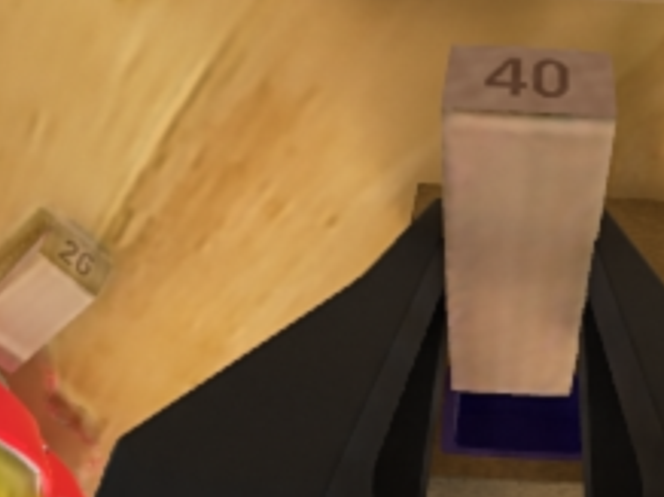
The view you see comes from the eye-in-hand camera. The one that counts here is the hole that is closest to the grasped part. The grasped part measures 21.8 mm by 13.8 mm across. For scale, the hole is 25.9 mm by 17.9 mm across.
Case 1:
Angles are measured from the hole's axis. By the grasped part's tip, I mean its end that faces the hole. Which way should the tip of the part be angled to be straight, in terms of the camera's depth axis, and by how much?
Toward the camera, 8°

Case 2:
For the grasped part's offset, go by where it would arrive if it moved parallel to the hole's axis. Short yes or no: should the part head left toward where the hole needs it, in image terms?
No

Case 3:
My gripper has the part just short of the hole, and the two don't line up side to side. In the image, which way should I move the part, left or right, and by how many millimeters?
Right, 4 mm

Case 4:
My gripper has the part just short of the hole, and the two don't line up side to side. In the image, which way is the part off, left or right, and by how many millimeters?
Left, 4 mm

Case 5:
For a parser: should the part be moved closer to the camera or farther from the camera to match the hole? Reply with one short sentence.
It should be moved closer to the camera.
